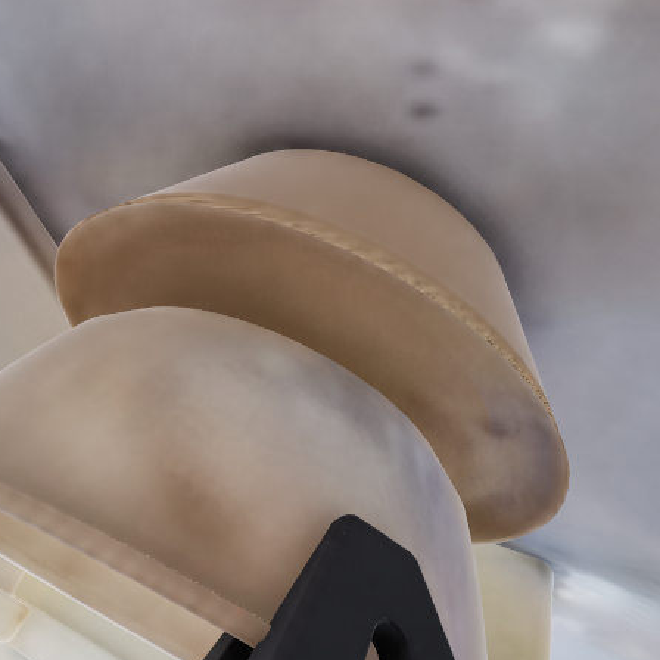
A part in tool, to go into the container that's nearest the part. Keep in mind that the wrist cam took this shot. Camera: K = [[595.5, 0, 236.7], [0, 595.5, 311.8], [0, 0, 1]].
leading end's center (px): (260,426)
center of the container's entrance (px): (278,402)
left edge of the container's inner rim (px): (64,289)
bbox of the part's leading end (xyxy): [102, 303, 448, 520]
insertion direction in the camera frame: [0.45, -0.73, 0.51]
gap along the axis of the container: 0.0030 m
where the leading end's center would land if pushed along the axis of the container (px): (265,417)
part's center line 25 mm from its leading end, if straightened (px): (218,507)
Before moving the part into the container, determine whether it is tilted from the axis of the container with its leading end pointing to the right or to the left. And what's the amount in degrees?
1.4 degrees left
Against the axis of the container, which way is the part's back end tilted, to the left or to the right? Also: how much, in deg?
1.4 degrees right
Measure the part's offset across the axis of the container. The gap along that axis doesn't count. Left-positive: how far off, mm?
1.3 mm
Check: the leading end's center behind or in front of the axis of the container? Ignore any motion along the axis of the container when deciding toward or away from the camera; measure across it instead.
behind
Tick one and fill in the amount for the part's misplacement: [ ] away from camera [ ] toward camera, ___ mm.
Away from camera, 12.8 mm
